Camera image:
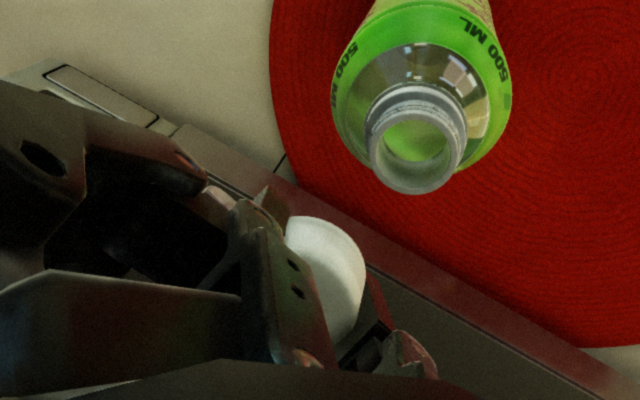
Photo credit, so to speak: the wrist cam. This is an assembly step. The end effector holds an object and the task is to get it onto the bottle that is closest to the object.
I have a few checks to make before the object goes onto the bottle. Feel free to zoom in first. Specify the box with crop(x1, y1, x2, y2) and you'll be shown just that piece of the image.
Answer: crop(120, 10, 480, 370)
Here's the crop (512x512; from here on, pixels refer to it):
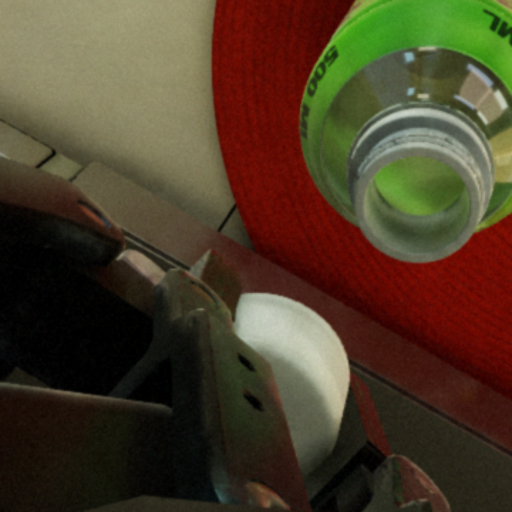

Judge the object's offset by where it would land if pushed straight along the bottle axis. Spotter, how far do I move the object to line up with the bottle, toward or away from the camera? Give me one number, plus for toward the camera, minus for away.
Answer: +21 mm

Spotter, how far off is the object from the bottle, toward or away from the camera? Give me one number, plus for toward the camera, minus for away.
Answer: -21 mm

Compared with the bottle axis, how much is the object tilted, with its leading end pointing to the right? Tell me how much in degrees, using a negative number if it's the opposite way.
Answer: 0

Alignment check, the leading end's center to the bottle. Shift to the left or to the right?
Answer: right

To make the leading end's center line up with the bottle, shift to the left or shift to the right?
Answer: right

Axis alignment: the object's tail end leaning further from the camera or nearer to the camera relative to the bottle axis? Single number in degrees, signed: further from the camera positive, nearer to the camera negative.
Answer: -1

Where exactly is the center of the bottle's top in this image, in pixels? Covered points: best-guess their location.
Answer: (416, 207)

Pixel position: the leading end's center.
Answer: (266, 365)

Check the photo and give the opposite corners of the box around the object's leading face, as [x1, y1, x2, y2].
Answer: [184, 289, 350, 435]

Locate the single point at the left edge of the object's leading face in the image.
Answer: (185, 343)

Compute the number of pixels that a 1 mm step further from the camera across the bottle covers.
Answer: 4.7

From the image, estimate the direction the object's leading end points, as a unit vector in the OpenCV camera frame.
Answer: [0.17, -0.42, 0.89]

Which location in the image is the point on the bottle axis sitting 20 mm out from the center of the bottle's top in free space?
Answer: (411, 247)

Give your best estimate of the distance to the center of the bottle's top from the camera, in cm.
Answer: 18.3 cm

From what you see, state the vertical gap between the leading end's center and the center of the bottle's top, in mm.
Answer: 37 mm

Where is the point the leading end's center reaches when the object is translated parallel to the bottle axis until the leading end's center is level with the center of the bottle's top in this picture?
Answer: (300, 274)
